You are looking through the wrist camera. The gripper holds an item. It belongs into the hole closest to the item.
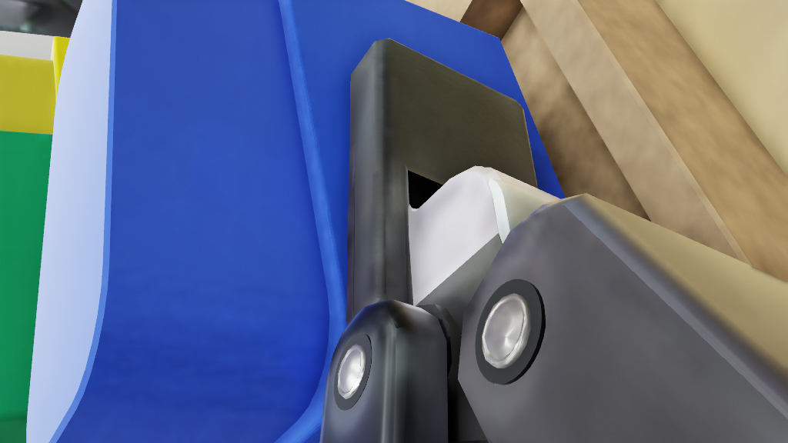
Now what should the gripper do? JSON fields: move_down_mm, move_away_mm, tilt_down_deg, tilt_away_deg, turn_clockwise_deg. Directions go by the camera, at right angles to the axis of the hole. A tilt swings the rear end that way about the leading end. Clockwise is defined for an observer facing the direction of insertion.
{"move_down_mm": -11.5, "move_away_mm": 2.6, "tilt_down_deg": 9, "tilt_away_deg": 3, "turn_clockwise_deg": -1}
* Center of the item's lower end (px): (492, 254)
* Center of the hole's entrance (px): (518, 178)
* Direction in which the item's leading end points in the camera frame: [0.83, 0.18, 0.52]
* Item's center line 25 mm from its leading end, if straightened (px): (337, 254)
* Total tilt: 9 deg
